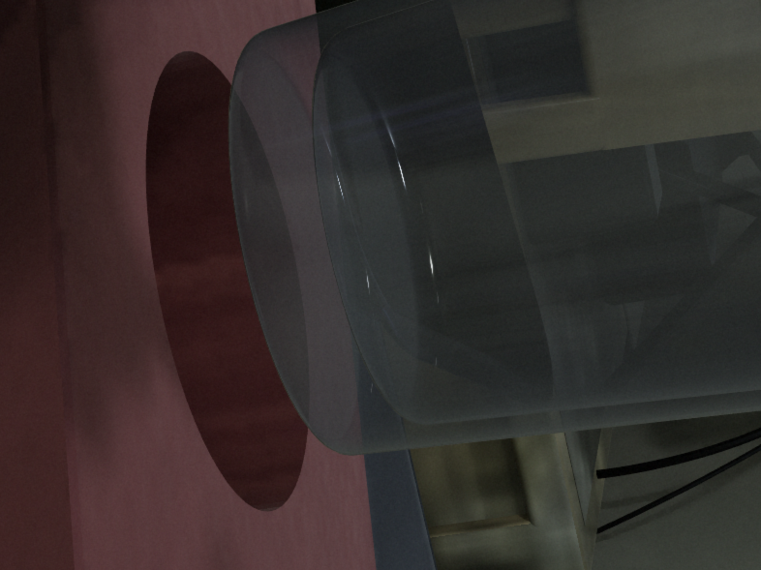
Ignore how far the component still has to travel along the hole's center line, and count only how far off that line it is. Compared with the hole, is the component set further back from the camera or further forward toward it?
Further back

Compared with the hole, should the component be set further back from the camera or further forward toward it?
Further forward

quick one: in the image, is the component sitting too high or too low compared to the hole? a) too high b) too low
a
